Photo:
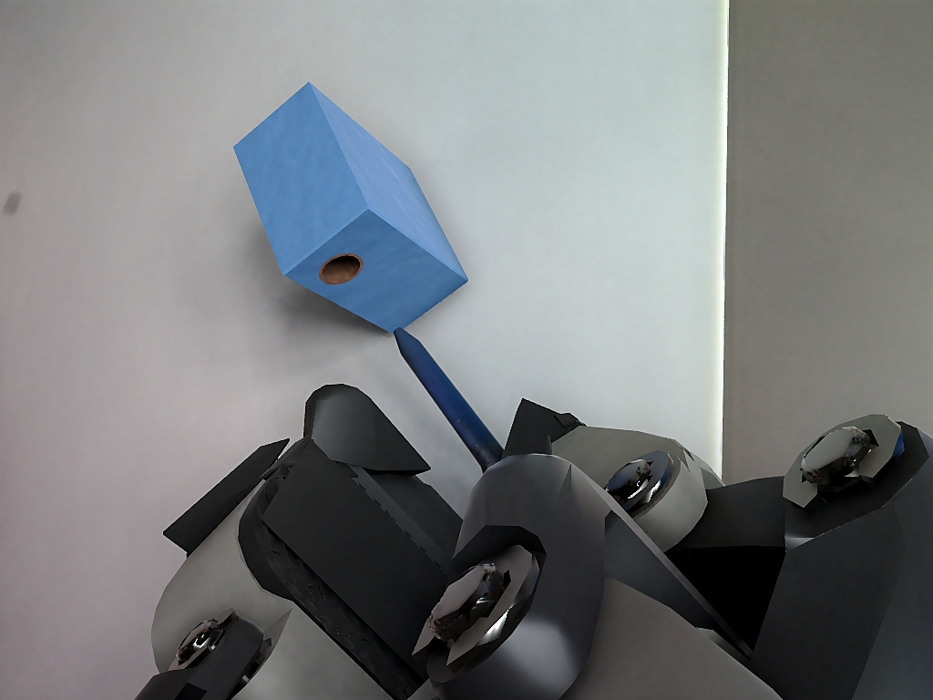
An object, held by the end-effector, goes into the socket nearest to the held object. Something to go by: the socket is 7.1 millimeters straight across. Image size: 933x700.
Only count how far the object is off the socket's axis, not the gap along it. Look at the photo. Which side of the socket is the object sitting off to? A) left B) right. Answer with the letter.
B
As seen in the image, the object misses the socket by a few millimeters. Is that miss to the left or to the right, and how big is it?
To the right, 5 mm
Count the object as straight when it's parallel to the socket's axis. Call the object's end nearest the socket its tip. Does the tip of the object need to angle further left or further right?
Further right
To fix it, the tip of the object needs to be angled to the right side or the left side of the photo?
It needs to be angled to the right side.
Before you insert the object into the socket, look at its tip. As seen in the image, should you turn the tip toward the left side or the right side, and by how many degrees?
The right side, 12 degrees
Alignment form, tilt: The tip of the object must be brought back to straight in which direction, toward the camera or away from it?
The tip must be brought back 11° away from the camera.
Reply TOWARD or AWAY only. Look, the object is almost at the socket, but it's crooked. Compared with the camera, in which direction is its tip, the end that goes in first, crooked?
TOWARD
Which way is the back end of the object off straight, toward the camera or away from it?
Away from the camera, by 11°.
